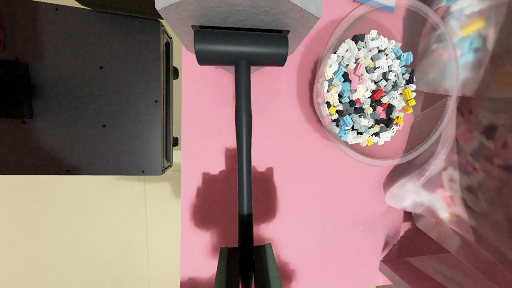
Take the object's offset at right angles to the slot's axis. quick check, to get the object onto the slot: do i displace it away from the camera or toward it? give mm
away from the camera, 7 mm
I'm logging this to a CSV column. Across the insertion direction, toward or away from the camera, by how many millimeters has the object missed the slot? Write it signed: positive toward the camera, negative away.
7
